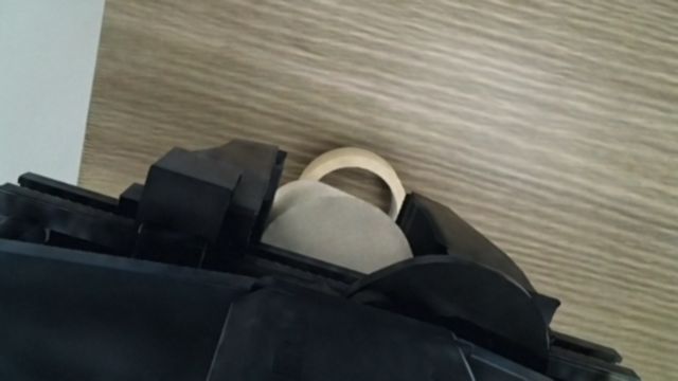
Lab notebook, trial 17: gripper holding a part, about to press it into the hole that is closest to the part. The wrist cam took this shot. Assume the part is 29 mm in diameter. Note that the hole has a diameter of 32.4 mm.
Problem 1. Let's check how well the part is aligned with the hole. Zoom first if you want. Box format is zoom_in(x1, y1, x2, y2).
zoom_in(160, 71, 470, 381)
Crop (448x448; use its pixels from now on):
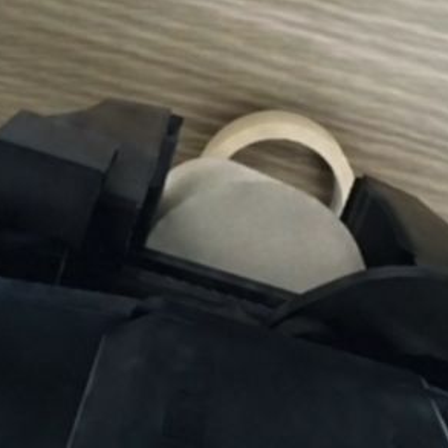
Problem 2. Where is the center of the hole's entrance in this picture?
(275, 203)
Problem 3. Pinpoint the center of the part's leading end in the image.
(210, 221)
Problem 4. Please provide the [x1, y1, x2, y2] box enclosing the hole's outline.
[209, 139, 341, 264]
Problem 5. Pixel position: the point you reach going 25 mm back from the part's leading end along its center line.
(217, 234)
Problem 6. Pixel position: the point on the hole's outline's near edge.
(271, 138)
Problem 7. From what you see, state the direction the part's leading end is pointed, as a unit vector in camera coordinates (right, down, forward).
[-0.11, -0.05, 0.99]
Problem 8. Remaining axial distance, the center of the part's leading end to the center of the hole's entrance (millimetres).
17.2 mm
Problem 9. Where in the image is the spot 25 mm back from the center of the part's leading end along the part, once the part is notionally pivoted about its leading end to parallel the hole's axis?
(208, 264)
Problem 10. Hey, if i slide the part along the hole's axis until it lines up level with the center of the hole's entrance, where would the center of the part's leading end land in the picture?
(211, 197)
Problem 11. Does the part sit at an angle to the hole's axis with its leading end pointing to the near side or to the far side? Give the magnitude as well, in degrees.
far side, 13 deg
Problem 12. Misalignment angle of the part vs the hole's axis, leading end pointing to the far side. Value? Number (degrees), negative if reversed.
13
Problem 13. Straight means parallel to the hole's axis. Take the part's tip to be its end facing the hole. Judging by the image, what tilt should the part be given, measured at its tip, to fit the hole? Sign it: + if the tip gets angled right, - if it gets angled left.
5°
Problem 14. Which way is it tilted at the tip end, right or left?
left
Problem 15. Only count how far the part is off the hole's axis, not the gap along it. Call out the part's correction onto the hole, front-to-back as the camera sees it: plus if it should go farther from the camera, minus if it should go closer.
+2.7 mm
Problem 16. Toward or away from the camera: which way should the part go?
Away from the camera
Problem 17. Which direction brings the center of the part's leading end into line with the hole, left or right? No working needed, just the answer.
right
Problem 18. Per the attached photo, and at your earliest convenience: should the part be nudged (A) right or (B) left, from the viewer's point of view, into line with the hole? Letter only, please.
A
